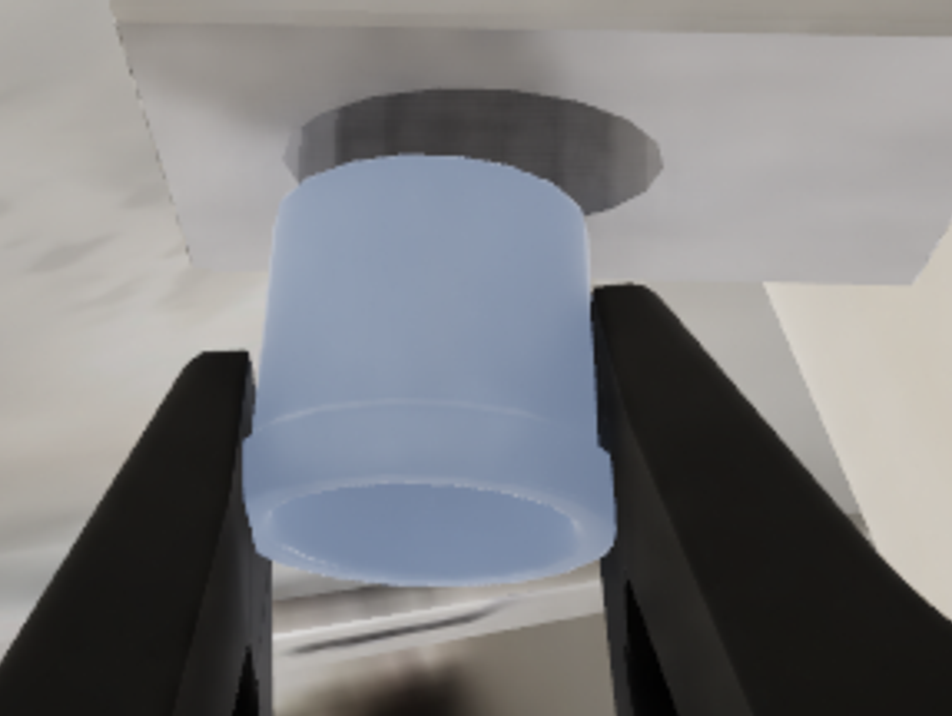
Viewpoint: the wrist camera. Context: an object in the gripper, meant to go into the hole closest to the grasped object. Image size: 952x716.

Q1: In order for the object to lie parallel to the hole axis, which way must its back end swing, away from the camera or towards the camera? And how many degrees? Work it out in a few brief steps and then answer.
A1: Leading end at [430, 219]
10 mm back along its center line: [425, 398]
If it were straight, that would be at [426, 403]
The difference has a component of 4.1 px towards the camera
At about 5.27 px/mm, that's 4.1 / 5.27 = 0.8 mm
Its back end leans asin(0.8 / 10) = 5° that way, so its leading end points away from the camera
=> 5 degrees away

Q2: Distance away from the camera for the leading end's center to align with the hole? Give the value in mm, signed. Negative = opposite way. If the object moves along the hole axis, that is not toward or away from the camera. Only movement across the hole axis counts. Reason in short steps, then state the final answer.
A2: Leading end at [430, 219], hole at [472, 163]
Gap along the axis ≈ 3.3 mm
Pushed straight in, it lands at [432, 162]
Its miss has a component of 0.5 px towards the camera
Scale that way ≈ 6.77 px/mm
Offset = 0.5 / 6.77 = 0.1 mm
=> 0.1

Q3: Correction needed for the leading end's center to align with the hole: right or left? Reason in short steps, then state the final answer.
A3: Leading end at [430, 219], hole at [472, 163]
Gap along the axis ≈ 3.3 mm
Pushed straight in, it lands at [432, 162]
Its miss has a component of 40.6 px left
Scale that way ≈ 18.39 px/mm
Offset = 40.6 / 18.39 = 2.2 mm
=> Right
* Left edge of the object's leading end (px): [273, 215]
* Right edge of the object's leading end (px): [588, 223]
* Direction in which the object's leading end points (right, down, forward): [0.03, -0.84, 0.54]
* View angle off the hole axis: 69 degrees
